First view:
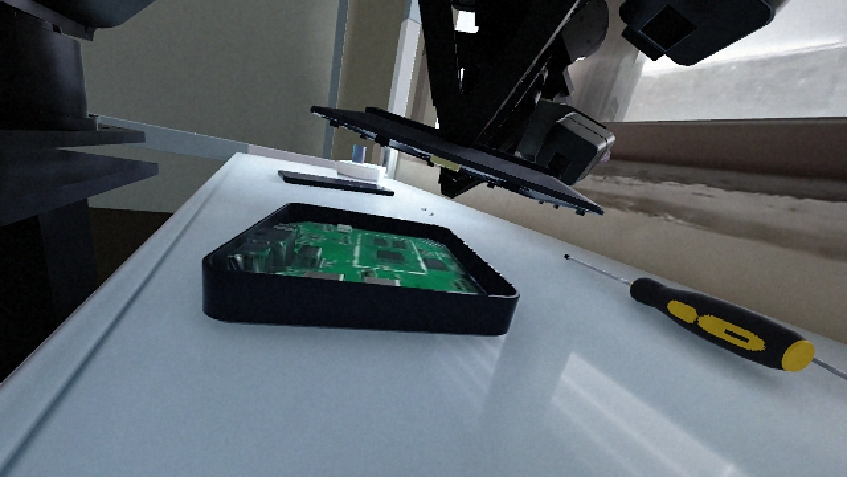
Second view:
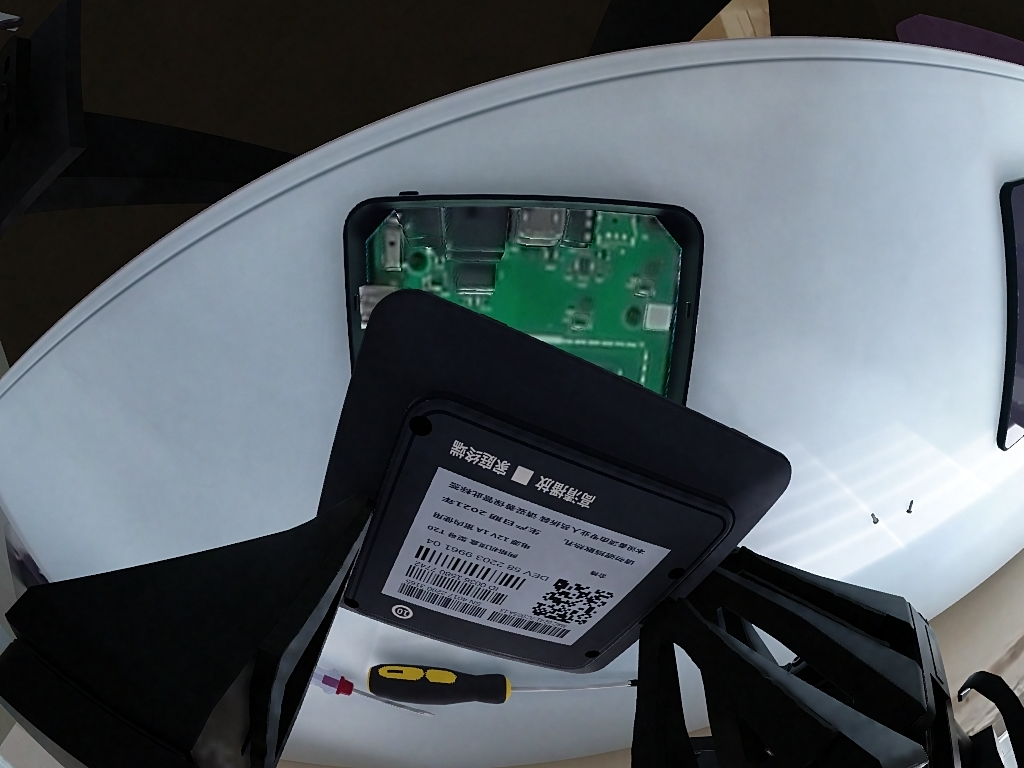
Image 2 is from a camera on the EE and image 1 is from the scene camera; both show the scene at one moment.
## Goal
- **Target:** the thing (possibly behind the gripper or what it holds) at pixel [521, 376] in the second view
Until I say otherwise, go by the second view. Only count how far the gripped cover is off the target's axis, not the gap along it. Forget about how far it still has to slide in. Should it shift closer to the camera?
Yes
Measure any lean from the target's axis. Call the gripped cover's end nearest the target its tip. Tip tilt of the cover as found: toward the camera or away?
As found, the tip is tilted 7° toward the camera.
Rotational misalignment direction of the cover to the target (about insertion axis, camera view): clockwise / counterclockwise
clockwise
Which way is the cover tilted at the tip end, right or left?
Right
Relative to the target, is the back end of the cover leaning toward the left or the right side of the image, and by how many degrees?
Toward the left side, 2 degrees
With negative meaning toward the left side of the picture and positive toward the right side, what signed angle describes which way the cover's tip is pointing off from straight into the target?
+2°
